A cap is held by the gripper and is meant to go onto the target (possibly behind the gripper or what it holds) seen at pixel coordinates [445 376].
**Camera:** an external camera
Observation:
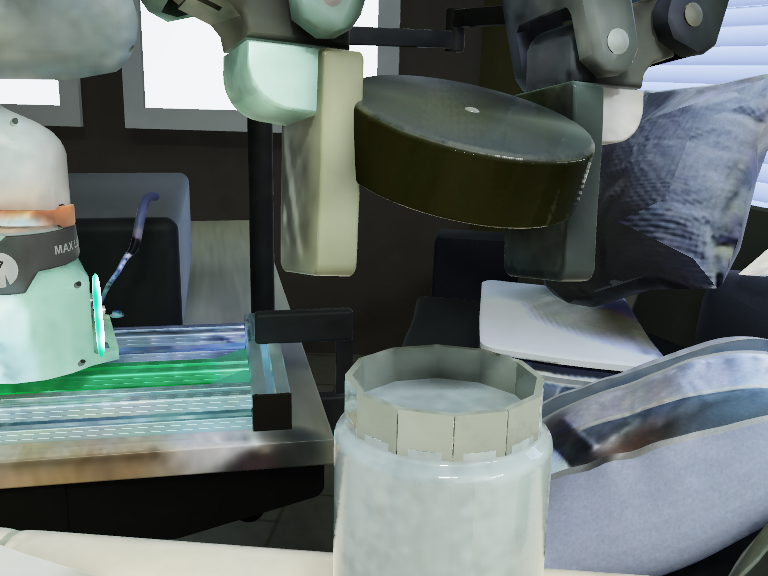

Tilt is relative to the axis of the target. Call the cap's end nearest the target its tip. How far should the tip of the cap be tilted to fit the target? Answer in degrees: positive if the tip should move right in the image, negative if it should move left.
+11°
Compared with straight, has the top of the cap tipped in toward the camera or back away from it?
It has tipped 11 degrees in toward the camera.
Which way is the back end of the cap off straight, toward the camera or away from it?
Toward the camera, by 11°.
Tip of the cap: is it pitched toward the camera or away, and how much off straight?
Away, 11°
